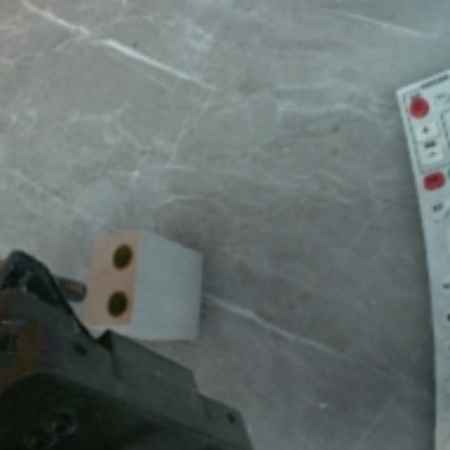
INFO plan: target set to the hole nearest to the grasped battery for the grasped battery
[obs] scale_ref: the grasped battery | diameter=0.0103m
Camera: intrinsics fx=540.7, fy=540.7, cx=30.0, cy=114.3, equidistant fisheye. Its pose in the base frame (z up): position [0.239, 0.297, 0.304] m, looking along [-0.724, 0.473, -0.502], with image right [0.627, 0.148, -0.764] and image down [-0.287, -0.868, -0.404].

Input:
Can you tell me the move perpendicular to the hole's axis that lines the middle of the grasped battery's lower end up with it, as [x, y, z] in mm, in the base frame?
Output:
[0.1, -0.4, 0.0]
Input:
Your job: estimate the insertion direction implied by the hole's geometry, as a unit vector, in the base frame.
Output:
[0.00, 0.00, -1.00]
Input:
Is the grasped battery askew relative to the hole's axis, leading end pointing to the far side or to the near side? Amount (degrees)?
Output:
Can't tell exactly from this view: somewhere between 19.0° to the near side and 15.0° to the far side. A closer look or another angle would help.
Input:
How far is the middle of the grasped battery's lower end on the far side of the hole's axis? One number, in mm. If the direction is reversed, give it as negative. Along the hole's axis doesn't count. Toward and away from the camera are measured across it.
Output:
0.2
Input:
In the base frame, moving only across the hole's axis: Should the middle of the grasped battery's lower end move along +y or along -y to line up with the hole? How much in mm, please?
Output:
-y, 0.4 mm
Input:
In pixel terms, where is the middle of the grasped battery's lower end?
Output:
(78, 292)
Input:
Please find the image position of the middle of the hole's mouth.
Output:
(117, 304)
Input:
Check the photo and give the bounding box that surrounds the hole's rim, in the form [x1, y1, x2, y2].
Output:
[108, 292, 126, 316]
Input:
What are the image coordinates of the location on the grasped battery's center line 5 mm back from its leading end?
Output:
(70, 290)
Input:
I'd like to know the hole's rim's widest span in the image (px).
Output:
25 px
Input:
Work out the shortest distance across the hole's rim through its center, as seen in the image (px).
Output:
18 px
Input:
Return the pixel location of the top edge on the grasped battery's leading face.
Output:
(82, 280)
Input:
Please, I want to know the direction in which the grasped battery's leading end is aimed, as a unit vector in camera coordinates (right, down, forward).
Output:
[0.73, 0.37, 0.57]
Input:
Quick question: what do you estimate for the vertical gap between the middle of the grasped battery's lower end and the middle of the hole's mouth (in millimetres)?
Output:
23.8 mm
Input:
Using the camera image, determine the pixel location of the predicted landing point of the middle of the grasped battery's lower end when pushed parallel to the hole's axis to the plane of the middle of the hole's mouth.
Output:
(117, 303)
